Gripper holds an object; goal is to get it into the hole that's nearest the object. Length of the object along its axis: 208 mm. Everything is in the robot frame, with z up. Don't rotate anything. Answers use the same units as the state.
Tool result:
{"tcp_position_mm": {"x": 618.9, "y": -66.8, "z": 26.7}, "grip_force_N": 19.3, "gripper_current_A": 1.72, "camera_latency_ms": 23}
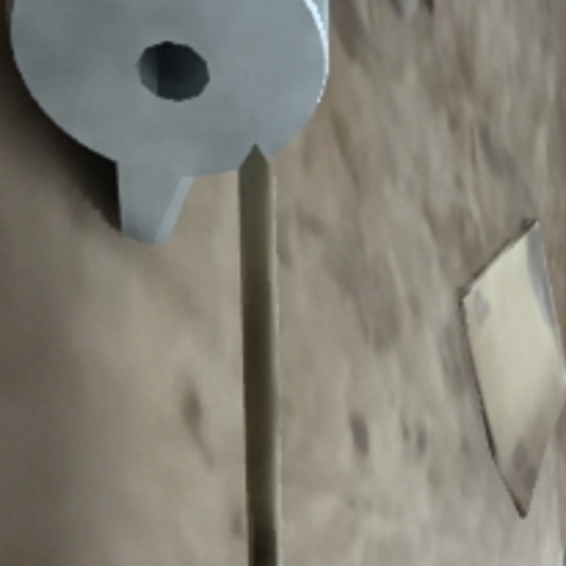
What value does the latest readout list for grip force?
19.3 N
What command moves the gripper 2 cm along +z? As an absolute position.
{"x": 618.9, "y": -66.8, "z": 46.7}
